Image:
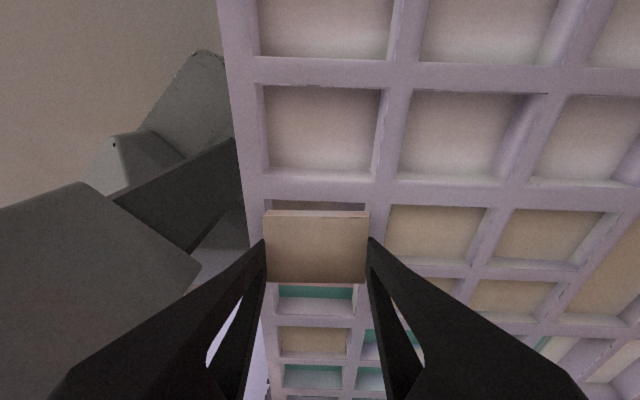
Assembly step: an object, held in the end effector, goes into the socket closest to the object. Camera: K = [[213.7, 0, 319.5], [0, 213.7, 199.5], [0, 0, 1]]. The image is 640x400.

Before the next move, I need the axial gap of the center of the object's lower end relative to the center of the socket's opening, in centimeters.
0.50

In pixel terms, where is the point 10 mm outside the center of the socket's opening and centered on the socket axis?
(316, 244)

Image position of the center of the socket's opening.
(317, 233)

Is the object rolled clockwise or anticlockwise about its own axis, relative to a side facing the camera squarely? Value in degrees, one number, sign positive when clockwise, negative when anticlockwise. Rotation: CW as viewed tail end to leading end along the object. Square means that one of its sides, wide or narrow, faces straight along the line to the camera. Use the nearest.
-3

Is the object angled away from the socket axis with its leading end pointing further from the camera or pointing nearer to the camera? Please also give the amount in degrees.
11 degrees further

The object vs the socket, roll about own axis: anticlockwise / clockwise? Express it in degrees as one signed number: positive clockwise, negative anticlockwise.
-2

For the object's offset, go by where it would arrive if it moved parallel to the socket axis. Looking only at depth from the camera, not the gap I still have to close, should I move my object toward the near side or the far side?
Toward the near side.

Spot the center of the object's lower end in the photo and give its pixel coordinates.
(316, 242)

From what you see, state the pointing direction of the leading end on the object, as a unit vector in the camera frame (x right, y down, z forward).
[0.01, -0.26, 0.97]

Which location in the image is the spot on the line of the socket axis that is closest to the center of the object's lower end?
(316, 239)

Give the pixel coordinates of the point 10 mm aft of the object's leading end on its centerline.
(315, 251)

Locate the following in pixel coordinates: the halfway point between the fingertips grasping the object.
(316, 246)

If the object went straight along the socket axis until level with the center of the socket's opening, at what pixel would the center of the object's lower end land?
(316, 237)
